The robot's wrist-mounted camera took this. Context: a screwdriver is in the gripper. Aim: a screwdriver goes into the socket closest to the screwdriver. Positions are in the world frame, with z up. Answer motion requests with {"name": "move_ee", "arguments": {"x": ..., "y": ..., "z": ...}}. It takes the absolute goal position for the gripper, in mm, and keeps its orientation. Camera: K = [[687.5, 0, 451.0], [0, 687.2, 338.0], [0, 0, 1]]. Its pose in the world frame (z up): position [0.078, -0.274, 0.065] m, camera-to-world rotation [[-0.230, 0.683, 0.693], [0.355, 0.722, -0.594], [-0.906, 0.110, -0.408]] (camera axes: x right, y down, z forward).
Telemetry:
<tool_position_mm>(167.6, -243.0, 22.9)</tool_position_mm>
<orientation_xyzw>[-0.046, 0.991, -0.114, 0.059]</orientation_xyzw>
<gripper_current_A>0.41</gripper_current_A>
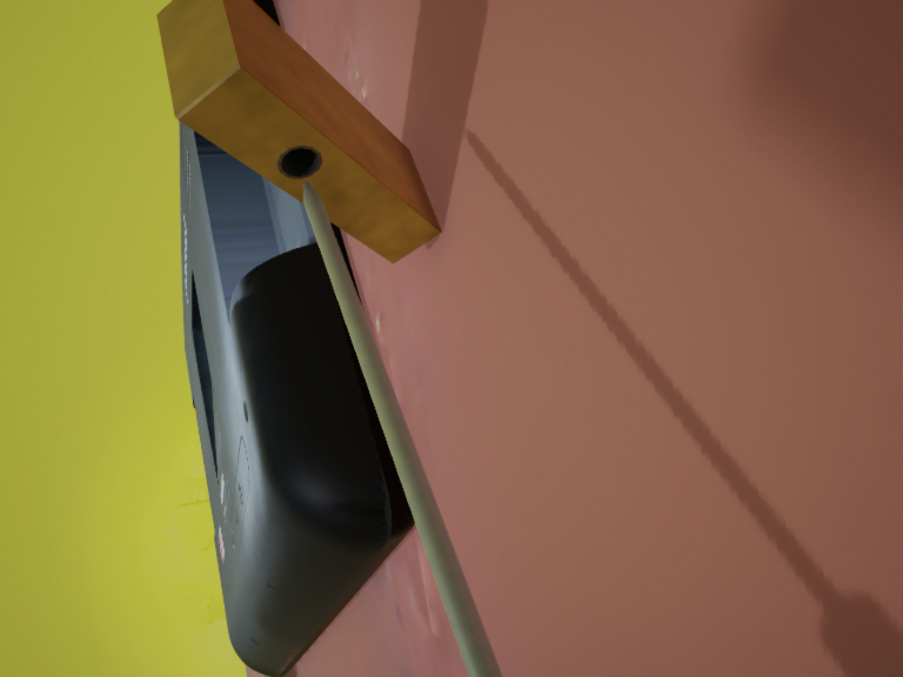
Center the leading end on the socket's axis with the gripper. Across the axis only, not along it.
{"name": "move_ee", "arguments": {"x": 166.0, "y": -242.7, "z": 23.4}}
